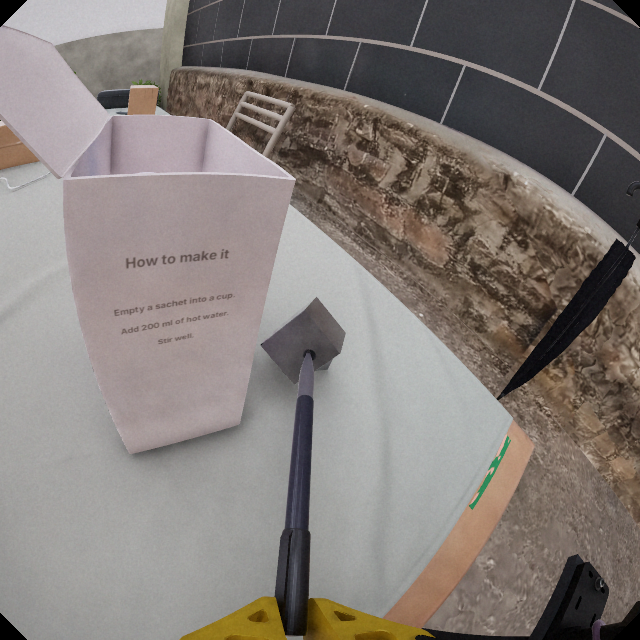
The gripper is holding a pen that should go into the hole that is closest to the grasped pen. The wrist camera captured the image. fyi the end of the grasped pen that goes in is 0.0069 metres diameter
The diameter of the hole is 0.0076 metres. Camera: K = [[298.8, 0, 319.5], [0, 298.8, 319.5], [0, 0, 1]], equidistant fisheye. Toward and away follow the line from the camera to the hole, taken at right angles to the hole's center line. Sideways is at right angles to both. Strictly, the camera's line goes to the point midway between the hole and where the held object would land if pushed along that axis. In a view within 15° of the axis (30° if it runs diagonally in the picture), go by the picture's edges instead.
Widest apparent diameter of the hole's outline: 12 px
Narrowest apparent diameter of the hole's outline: 11 px
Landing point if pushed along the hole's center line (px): (309, 348)
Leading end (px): (308, 349)
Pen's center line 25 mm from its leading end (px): (306, 378)
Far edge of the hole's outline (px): (306, 360)
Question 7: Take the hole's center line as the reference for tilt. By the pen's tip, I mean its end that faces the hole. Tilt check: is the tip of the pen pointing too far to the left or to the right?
left
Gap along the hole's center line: 3.0 mm
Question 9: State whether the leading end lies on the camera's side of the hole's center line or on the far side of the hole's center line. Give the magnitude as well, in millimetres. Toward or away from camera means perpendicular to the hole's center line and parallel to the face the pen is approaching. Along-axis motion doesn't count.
4.6 mm to the camera's side
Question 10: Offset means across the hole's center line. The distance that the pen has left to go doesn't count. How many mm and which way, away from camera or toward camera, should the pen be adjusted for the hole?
4.6 mm away from the camera.
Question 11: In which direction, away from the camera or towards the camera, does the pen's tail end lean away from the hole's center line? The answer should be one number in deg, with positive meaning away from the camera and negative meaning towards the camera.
11.5
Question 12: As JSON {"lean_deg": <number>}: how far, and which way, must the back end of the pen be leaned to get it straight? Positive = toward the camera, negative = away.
{"lean_deg": 11.5}
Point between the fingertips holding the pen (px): (288, 604)
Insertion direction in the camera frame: [0.16, -0.26, 0.95]
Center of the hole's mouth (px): (309, 355)
